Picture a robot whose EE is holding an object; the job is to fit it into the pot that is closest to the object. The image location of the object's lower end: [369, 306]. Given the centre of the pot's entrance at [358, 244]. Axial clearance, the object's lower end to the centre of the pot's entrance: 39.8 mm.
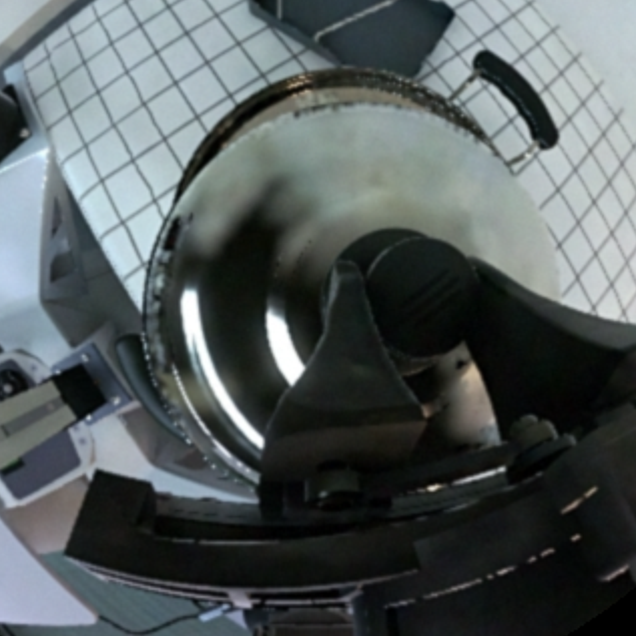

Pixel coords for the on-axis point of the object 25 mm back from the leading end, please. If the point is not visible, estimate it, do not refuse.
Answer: [382, 305]
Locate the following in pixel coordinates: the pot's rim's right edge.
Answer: [520, 233]
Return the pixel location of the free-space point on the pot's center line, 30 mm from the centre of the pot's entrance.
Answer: [368, 242]
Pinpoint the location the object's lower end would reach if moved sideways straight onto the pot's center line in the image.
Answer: [373, 241]
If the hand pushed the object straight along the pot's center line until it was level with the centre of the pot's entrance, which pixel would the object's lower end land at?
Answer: [355, 297]
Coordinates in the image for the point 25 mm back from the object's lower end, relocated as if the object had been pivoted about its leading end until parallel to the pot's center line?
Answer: [381, 313]
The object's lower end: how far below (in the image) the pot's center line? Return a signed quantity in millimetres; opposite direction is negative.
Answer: 31.3
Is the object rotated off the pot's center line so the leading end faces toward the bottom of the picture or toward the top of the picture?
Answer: Down
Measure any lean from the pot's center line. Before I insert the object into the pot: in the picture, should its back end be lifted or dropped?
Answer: Dropped
